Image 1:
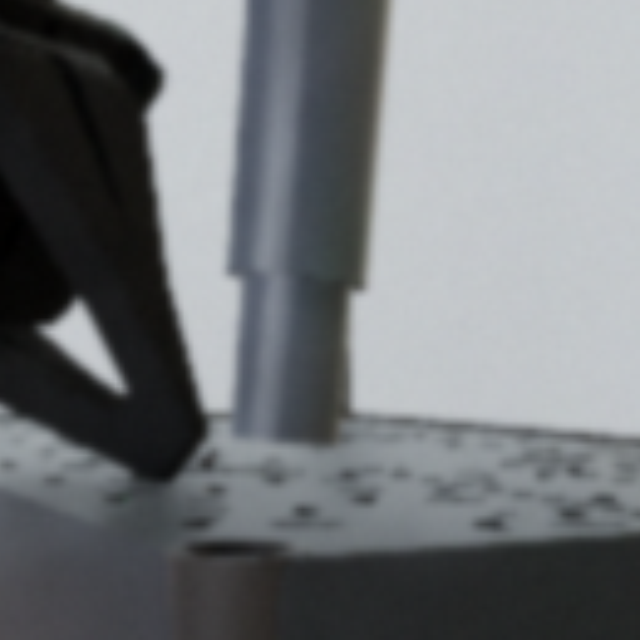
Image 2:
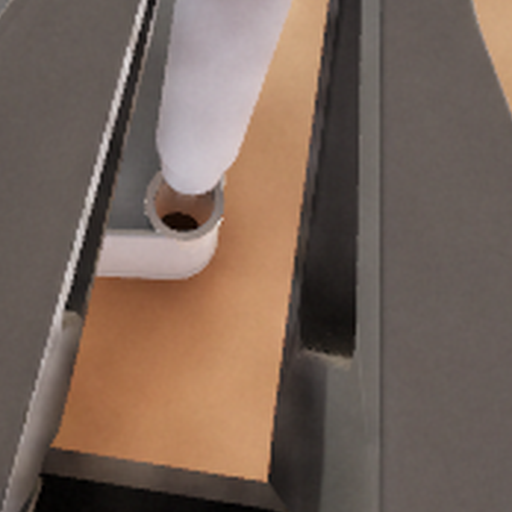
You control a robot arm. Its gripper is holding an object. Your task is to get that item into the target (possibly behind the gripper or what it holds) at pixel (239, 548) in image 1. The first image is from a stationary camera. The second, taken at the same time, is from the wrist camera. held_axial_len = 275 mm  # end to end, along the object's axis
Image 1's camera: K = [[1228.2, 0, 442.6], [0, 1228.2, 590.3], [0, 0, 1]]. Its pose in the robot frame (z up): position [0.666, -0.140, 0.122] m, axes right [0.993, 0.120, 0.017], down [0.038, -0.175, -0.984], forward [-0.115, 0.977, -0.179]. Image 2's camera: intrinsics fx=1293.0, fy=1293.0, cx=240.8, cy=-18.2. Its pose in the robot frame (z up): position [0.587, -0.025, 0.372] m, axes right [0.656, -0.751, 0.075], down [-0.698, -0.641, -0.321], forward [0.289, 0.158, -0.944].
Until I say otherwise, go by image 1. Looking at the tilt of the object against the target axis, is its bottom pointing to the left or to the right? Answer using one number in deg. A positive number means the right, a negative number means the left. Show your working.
Bottom at (284, 440)
30 mm back along its center line: (305, 173)
If it were straight, that would be at (282, 170)
The difference has a component of 22.9 px to the right
At about 8.99 px/mm, that's 22.9 / 8.99 = 2.5 mm
Its top leans asin(2.5 / 30) = 5° that way, so its bottom points to the left
Answer: -5

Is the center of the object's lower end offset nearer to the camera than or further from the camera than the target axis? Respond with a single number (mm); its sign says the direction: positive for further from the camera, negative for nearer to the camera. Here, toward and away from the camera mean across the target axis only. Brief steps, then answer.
Bottom at (284, 440), target at (239, 548)
Gap along the axis ≈ 12.4 mm
Pushed straight in, it lands at (285, 546)
Its miss has a component of 1.9 px further from the camera
Scale that way ≈ 1.24 px/mm
Offset = 1.9 / 1.24 = 1.5 mm
Answer: 1.5

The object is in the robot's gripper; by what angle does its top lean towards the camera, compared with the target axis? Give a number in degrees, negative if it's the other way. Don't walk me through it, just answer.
-1
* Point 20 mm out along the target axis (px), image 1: (237, 373)
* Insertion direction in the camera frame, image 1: [-0.02, 0.98, 0.18]
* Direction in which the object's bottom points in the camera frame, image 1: [-0.10, 0.98, 0.15]
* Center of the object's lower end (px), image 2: (192, 164)
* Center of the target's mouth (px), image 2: (184, 200)
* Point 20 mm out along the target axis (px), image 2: (188, 184)
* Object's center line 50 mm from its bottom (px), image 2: (211, 83)
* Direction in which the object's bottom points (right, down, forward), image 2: [-0.10, 0.40, 0.91]
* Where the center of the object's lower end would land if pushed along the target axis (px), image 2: (189, 175)
